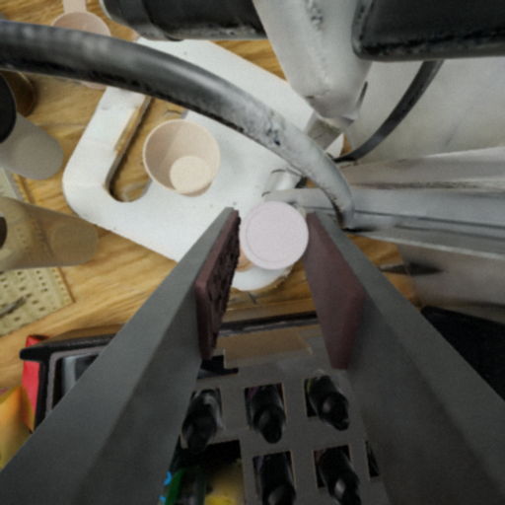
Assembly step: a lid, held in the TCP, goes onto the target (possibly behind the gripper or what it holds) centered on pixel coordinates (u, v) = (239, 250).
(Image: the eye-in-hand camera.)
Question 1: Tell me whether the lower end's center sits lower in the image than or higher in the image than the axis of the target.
Higher

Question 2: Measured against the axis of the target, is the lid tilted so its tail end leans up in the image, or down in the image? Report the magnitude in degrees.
4 deg up

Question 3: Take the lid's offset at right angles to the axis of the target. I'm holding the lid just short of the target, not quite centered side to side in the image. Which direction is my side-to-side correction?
Leftward.

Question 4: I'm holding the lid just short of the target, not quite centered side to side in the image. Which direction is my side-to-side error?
Rightward.
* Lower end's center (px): (272, 237)
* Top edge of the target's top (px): (239, 228)
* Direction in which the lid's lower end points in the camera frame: [0.03, 0.09, 1.00]
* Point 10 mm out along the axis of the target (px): (239, 250)

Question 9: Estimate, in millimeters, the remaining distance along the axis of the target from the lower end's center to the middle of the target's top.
Unclear from nearly end-on: roughly 22 to 35 mm. A side view would help.
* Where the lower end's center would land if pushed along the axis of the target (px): (261, 243)
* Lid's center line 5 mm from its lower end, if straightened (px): (275, 235)
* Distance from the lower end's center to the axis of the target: 11.6 mm
